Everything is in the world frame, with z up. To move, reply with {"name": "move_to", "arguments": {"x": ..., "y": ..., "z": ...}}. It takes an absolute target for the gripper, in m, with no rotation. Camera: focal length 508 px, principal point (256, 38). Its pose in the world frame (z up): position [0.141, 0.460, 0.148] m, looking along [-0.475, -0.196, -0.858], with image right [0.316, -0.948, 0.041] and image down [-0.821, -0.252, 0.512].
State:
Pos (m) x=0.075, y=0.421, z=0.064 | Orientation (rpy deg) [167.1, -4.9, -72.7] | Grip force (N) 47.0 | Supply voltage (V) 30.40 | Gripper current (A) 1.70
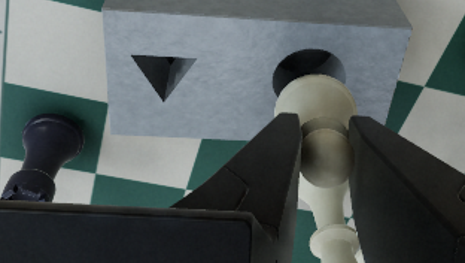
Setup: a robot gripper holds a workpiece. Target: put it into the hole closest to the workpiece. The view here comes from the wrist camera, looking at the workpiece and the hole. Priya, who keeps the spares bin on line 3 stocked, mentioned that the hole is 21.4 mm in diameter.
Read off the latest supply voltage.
30.40 V

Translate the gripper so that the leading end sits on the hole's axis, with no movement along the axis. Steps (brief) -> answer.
Now at x=0.075, y=0.421, z=0.064
Move by x=-0.003, y=-0.002, z=0.000
x: 0.075 - 0.003 = 0.072
y: 0.421 - 0.002 = 0.419
z: 0.064 + 0.000 = 0.064
Answer: {"name": "move_to", "arguments": {"x": 0.072, "y": 0.419, "z": 0.064}}
